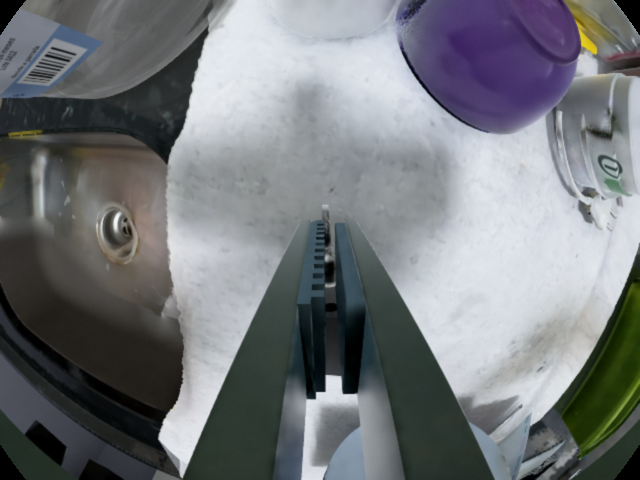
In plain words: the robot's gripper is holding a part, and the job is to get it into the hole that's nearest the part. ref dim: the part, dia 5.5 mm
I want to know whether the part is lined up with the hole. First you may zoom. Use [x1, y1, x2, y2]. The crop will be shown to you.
[230, 190, 400, 360]
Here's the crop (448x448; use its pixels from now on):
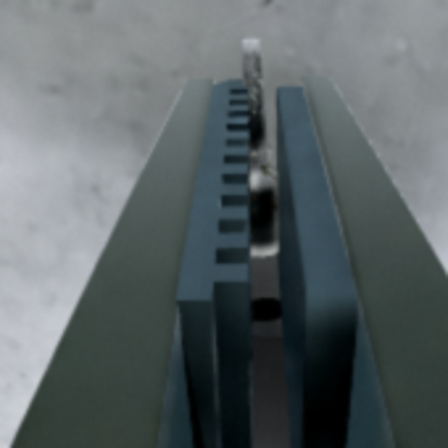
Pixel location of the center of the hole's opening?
(265, 309)
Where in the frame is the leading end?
(261, 251)
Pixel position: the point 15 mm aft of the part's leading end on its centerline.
(255, 138)
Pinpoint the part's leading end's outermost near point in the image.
(261, 262)
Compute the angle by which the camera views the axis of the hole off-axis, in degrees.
60.1
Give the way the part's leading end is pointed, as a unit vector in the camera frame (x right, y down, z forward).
[0.05, 0.95, 0.30]
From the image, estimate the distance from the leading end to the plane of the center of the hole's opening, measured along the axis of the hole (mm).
9
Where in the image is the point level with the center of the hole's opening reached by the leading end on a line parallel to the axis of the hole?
(264, 316)
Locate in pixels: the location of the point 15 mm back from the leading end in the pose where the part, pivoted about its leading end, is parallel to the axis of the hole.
(254, 136)
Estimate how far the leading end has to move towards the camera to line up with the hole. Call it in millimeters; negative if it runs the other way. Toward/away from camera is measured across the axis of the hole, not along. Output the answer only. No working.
-2
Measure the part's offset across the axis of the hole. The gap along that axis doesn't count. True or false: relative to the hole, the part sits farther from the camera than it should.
False
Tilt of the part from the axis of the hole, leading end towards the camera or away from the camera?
Away
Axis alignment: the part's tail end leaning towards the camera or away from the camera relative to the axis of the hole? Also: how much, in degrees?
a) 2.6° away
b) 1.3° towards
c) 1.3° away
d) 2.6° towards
d
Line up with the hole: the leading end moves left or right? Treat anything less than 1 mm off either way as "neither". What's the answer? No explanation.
neither
